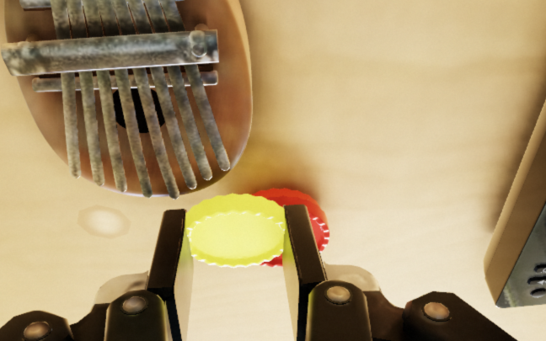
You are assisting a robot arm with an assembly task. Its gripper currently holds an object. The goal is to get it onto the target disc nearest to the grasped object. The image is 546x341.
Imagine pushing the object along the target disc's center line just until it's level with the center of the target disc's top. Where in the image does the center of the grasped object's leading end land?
[236, 211]
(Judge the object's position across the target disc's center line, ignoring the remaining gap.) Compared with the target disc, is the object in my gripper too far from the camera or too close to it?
It's too close to the camera.
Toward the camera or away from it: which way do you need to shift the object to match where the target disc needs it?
Away
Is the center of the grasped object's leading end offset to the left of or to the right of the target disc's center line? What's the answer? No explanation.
Left
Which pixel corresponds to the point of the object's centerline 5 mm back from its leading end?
[236, 239]
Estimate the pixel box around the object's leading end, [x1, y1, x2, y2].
[181, 192, 289, 251]
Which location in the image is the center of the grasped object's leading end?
[236, 224]
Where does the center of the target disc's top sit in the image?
[281, 241]
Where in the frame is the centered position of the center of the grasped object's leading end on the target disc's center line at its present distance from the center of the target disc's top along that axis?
[282, 253]
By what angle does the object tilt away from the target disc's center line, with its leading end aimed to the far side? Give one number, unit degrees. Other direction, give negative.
-6
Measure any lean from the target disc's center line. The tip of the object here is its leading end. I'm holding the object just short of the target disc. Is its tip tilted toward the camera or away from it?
Toward the camera.
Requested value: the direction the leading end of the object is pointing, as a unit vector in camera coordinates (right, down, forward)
[-0.04, -0.85, 0.52]
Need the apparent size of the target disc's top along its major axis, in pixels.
98 px
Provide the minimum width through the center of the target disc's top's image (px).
58 px
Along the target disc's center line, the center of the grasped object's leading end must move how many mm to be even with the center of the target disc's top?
5.0 mm
